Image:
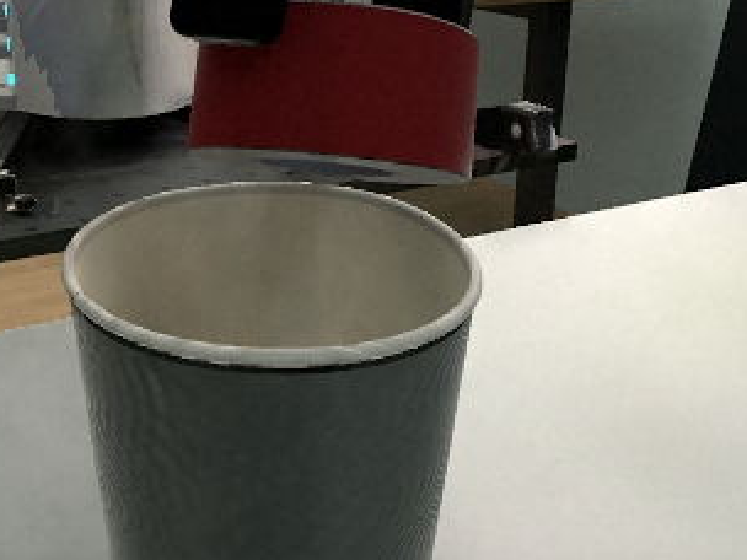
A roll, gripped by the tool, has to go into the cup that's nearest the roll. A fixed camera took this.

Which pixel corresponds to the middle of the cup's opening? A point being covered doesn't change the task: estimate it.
(269, 251)

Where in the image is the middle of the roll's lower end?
(326, 168)

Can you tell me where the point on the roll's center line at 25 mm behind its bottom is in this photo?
(338, 39)

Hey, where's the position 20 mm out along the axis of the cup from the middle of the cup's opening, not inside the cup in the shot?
(269, 162)

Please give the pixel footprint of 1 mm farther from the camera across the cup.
1.9

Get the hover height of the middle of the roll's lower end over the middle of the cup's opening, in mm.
24.2 mm

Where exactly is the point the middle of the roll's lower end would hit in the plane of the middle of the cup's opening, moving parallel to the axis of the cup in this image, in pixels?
(323, 286)

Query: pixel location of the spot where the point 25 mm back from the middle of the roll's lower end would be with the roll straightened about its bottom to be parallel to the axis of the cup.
(329, 37)

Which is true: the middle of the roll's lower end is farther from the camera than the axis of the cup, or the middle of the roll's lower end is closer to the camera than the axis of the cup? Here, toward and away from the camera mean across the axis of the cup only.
Closer

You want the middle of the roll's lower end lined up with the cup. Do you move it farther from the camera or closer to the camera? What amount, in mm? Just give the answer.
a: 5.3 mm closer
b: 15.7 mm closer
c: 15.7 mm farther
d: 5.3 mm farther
c

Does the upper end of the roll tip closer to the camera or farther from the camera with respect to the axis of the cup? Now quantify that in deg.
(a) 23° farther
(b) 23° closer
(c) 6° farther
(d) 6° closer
a

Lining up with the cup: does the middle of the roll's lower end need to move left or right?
Left

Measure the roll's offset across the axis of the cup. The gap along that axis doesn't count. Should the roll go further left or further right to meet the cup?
left

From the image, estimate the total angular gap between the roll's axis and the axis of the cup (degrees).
23°
